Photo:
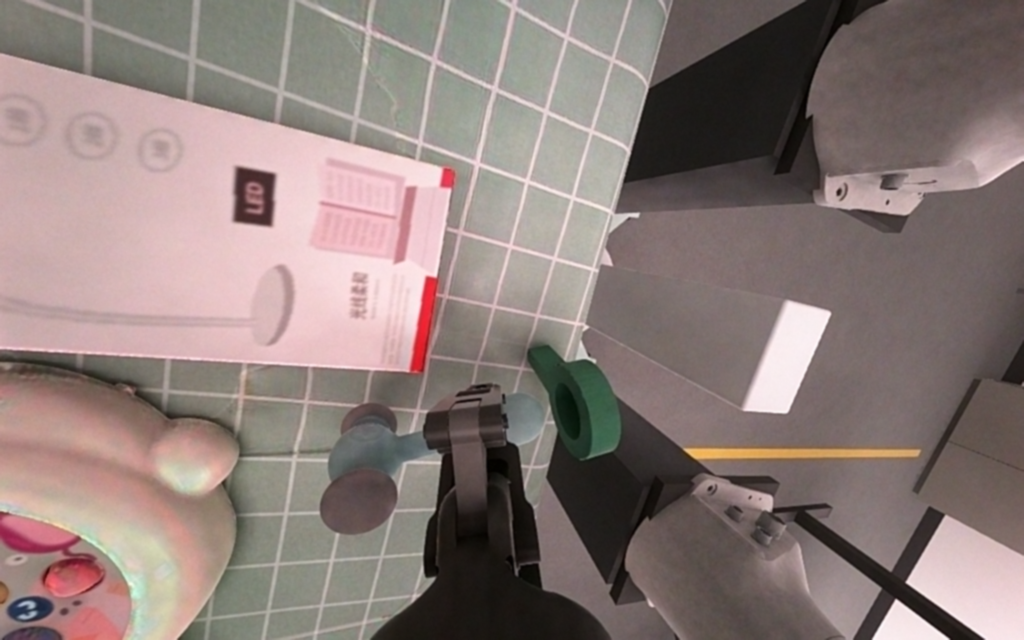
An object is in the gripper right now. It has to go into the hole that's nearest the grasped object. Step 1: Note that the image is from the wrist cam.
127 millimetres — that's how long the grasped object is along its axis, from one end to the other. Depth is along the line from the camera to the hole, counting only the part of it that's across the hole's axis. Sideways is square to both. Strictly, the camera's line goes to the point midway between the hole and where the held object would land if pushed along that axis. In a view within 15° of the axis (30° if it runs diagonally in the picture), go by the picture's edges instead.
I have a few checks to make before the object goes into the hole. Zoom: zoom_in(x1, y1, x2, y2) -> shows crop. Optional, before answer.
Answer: zoom_in(370, 340, 620, 590)
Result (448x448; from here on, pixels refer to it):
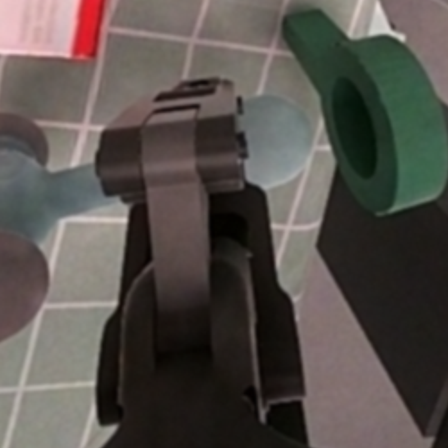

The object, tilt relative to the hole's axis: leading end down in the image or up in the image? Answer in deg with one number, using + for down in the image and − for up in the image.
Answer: 0

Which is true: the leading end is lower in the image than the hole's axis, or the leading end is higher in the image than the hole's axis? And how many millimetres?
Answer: Higher, 3.2 mm

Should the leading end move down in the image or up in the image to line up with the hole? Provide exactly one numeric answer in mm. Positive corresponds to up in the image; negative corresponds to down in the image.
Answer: -3.2

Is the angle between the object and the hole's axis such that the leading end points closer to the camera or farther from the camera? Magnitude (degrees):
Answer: Farther, 1 degree
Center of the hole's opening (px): [352, 126]
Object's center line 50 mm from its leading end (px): [176, 162]
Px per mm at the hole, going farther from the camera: 1.0
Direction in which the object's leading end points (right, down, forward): [0.95, -0.16, 0.28]
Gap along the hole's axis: 14.1 mm
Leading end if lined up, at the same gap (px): [317, 135]
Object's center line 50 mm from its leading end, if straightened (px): [175, 161]
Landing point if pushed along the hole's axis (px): [345, 119]
